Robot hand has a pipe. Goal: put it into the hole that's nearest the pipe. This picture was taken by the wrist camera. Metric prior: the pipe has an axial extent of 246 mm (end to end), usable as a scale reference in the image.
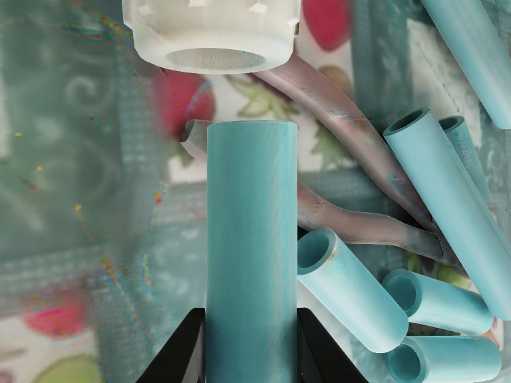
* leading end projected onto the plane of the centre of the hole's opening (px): (252, 62)
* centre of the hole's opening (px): (215, 60)
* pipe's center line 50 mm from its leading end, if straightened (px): (252, 332)

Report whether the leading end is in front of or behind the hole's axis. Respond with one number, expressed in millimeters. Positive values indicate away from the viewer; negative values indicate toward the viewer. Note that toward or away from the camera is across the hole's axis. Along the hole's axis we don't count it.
1.5
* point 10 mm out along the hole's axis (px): (215, 104)

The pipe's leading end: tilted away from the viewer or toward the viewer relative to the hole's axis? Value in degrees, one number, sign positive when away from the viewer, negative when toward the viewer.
3

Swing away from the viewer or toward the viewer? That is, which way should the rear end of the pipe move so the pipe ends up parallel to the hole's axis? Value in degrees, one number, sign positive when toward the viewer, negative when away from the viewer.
-3
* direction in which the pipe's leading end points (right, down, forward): [0.00, -1.00, 0.00]

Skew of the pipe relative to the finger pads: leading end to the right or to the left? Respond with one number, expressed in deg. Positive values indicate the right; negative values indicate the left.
0

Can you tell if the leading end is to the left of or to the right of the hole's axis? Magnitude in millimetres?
right, 8.4 mm

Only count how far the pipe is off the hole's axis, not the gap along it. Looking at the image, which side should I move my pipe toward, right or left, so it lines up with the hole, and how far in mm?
Left, 8.4 mm
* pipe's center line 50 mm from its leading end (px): (251, 336)

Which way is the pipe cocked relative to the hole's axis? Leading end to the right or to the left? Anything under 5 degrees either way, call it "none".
none
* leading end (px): (252, 122)
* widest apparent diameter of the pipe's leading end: 90 px
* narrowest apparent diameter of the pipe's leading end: 14 px
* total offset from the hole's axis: 8.5 mm
